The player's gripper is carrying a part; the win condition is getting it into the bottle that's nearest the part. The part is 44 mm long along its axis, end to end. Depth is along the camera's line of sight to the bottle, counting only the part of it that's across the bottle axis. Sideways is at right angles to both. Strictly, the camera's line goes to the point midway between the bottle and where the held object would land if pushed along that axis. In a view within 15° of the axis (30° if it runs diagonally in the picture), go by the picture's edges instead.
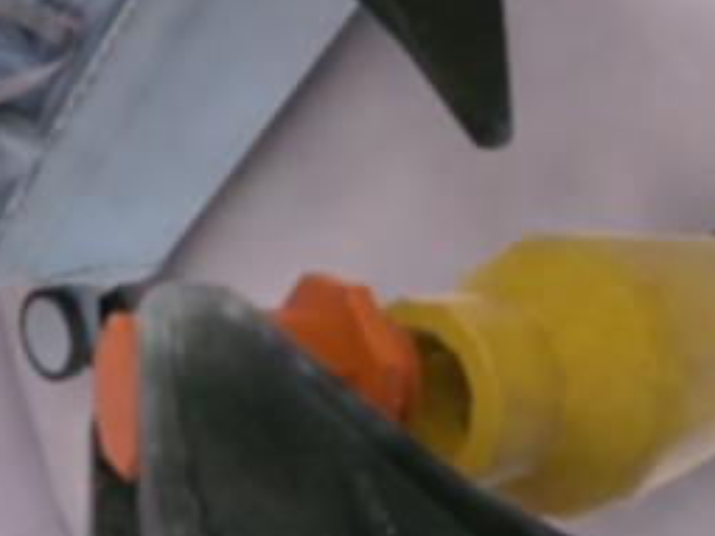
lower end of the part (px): (385, 375)
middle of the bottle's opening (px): (410, 403)
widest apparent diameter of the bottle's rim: 147 px
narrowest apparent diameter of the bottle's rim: 114 px
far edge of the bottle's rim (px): (355, 410)
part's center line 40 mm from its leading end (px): (145, 396)
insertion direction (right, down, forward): [0.73, 0.17, 0.66]
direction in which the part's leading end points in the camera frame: [0.87, 0.09, 0.48]
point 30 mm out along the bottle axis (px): (270, 424)
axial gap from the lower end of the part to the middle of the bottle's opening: 5.0 mm
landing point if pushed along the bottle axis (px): (405, 372)
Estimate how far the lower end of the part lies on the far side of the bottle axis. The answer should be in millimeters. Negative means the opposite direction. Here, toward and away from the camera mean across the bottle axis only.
0.1
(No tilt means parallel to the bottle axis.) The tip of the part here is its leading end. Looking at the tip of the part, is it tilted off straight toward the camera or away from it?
Toward
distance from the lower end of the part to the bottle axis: 5.2 mm
